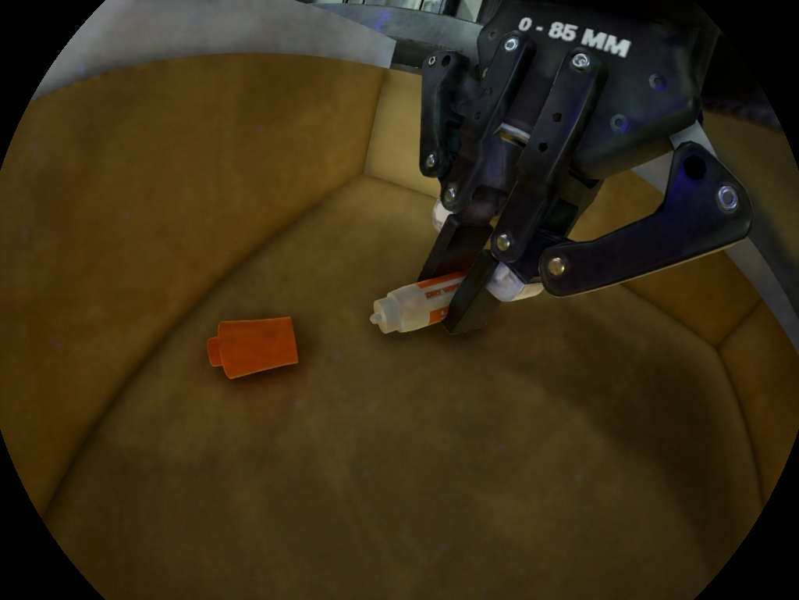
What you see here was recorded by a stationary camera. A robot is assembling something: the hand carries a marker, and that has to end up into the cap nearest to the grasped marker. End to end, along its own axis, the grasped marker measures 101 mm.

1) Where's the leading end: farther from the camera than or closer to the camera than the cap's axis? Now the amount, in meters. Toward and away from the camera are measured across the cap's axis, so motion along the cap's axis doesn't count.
Can't tell exactly from this view: probably between 0.0080 m closer and 0.0130 m farther. A closer look or another angle would help.
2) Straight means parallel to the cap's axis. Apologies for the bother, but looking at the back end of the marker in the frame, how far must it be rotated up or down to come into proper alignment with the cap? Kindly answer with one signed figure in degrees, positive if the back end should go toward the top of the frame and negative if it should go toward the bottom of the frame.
-7.2°
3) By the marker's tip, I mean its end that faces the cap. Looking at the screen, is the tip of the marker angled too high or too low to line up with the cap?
Too low
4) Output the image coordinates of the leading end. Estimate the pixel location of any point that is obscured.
(370,320)
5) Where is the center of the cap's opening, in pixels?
(293,339)
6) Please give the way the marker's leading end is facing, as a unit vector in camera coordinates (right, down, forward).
[-0.90, 0.26, -0.36]
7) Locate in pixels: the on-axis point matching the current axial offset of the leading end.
(372,326)
